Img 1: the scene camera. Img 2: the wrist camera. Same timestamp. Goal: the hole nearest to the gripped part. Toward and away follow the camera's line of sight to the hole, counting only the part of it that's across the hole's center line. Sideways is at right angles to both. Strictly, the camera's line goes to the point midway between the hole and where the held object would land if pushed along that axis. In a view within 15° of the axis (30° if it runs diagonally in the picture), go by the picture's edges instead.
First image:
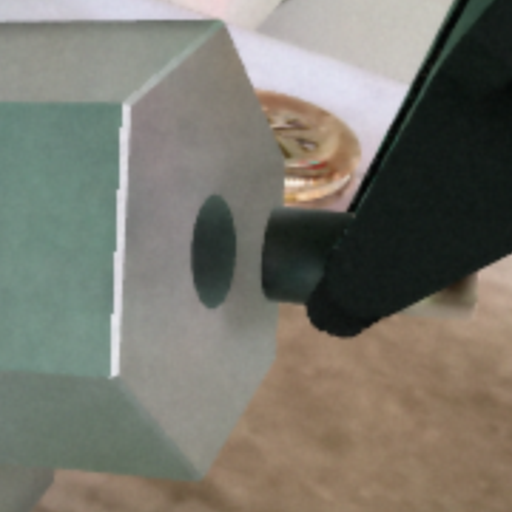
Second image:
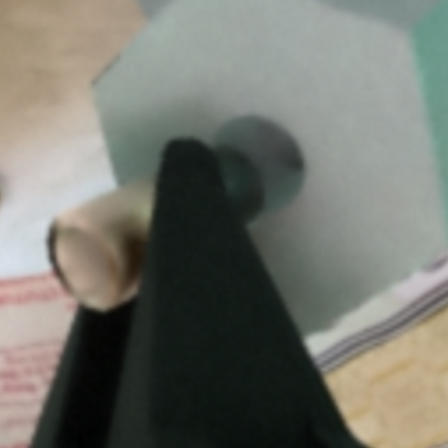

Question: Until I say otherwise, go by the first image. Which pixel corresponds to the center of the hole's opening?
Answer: x=214, y=251
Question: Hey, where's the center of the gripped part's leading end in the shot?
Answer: x=271, y=253
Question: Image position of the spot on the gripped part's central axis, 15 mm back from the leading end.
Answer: x=422, y=267
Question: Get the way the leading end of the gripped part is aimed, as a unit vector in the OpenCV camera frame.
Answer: [-0.99, -0.10, 0.11]
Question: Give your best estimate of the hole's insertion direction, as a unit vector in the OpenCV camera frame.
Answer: [-0.96, -0.05, 0.26]
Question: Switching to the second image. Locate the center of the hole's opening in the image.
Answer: x=256, y=164
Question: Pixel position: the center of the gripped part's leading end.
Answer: x=228, y=186
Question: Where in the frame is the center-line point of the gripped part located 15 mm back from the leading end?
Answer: x=126, y=240
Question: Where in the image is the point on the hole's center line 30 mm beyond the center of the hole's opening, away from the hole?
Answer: x=87, y=293
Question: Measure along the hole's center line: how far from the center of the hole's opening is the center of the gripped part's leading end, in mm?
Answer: 5.9 mm
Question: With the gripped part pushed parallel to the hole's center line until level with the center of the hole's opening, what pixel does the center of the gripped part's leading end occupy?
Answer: x=254, y=165
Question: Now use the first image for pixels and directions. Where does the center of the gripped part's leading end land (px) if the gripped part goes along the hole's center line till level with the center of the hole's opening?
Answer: x=215, y=251
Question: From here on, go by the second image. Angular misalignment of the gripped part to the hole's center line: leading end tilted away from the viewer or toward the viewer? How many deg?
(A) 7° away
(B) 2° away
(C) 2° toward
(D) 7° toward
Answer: D
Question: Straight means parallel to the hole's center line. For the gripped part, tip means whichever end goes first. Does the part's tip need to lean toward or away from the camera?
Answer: It needs to lean away from the camera.
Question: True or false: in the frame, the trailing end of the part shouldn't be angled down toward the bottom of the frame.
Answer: False
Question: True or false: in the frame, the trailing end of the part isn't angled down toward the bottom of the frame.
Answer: True
